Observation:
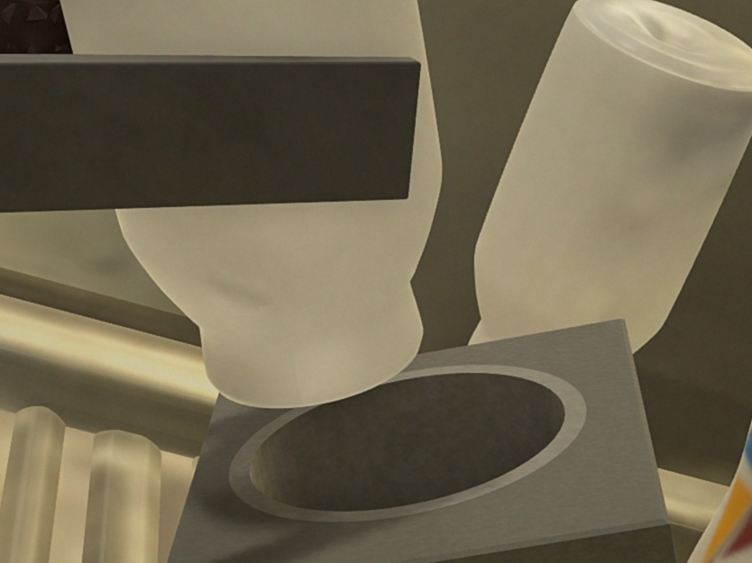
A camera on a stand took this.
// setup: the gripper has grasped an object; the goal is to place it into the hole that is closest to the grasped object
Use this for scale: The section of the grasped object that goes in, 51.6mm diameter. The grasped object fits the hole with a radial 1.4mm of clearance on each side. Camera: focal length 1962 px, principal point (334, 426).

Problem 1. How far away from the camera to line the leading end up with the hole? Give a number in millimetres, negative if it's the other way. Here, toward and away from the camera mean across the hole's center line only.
-1.4
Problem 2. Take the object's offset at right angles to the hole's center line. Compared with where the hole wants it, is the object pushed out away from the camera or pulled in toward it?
Pushed out
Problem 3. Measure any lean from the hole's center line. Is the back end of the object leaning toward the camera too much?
Yes
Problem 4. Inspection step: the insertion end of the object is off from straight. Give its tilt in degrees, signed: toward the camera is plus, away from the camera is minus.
-4°
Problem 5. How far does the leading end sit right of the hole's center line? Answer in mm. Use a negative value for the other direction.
-11.8
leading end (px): (316, 359)
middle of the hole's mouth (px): (405, 437)
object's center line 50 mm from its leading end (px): (254, 73)
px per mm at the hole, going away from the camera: 2.3
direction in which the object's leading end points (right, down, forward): [0.19, 0.88, 0.44]
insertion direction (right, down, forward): [0.21, 0.90, 0.37]
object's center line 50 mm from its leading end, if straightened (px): (249, 69)
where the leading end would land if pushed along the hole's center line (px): (337, 449)
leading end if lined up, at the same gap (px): (386, 346)
